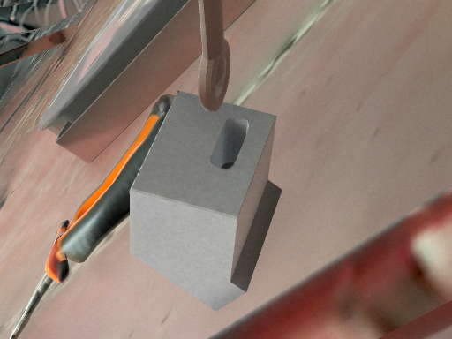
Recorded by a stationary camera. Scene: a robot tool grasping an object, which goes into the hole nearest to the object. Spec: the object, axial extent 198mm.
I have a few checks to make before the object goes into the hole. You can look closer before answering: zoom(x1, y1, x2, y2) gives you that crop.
zoom(100, 0, 330, 230)
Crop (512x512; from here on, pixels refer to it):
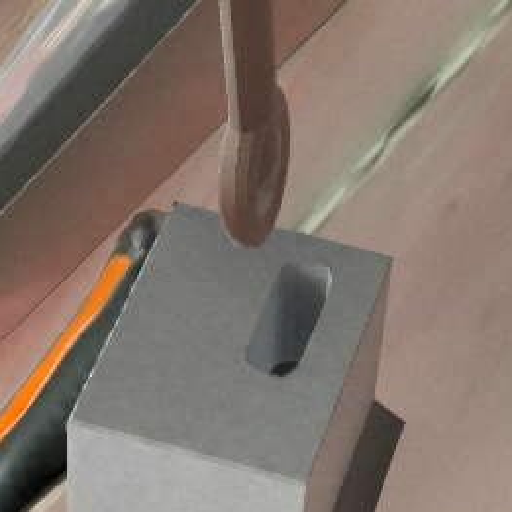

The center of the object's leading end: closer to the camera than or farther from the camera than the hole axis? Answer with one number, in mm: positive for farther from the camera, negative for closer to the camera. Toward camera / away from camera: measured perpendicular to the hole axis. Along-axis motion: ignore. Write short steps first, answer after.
Leading end at (259, 234), hole at (289, 316)
Gap along the axis ≈ 16.4 mm
Pushed straight in, it lands at (254, 299)
Its miss has a component of 13.2 px farther from the camera
Scale that way ≈ 4.02 px/mm
Offset = 13.2 / 4.02 = 3.3 mm
So: 3.3

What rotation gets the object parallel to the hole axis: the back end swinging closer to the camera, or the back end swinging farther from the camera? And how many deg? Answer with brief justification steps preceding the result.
If it were straight, the object would be seen about 46° from end-on
It's seen about 50° from end-on
Its back end leans 50 - 46 = 4° farther from the camera, so its leading end points closer to the camera
So: 4 degrees closer

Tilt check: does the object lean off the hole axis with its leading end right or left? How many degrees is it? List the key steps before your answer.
Leading end at (259, 234)
30 mm back along its center line: (250, 95)
If it were straight, that would be at (269, 103)
The difference has a component of 20.1 px left
At about 6.08 px/mm, that's 20.1 / 6.08 = 3.3 mm
Its back end leans asin(3.3 / 30) = 6° that way, so its leading end points right
So: 6 degrees right
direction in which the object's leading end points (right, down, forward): [0.04, 0.72, 0.70]
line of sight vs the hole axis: 44 degrees
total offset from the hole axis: 7.3 mm
